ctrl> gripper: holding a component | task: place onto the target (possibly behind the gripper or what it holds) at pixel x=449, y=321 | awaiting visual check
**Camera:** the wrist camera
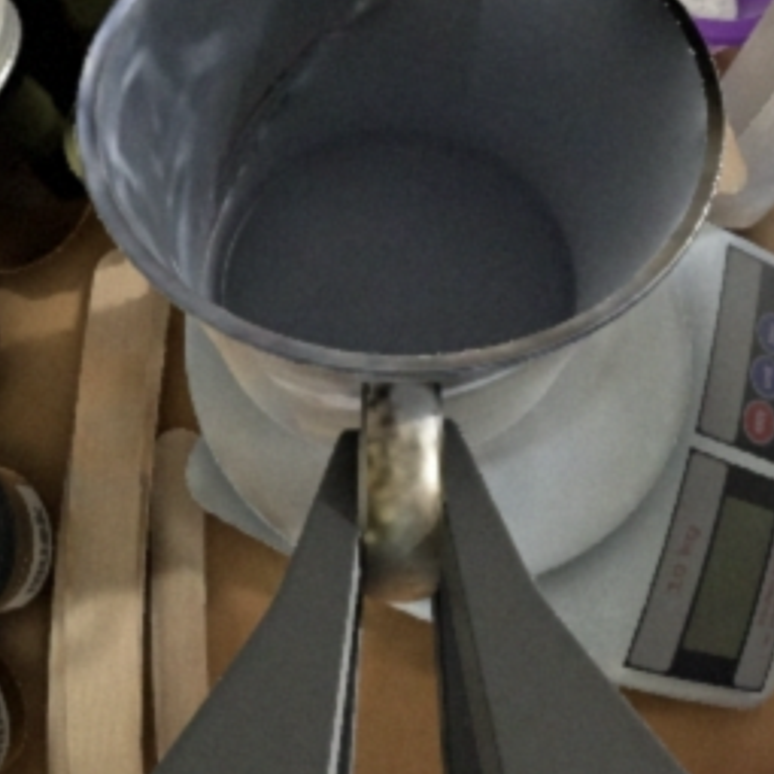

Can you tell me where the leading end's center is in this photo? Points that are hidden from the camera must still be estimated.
(395, 284)
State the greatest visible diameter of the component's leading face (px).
339 px
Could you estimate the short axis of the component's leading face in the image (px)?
310 px
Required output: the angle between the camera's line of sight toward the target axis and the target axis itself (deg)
20°
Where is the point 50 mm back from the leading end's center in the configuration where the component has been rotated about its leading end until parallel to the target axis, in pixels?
(406, 187)
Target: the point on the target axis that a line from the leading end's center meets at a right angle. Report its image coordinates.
(461, 287)
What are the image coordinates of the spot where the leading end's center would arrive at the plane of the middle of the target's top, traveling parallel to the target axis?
(391, 318)
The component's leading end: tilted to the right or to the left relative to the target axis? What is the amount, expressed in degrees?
right, 2°
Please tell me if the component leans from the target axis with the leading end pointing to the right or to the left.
right
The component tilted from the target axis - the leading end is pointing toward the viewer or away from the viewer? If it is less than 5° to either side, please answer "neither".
neither
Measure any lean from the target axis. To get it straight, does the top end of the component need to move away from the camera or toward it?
Toward
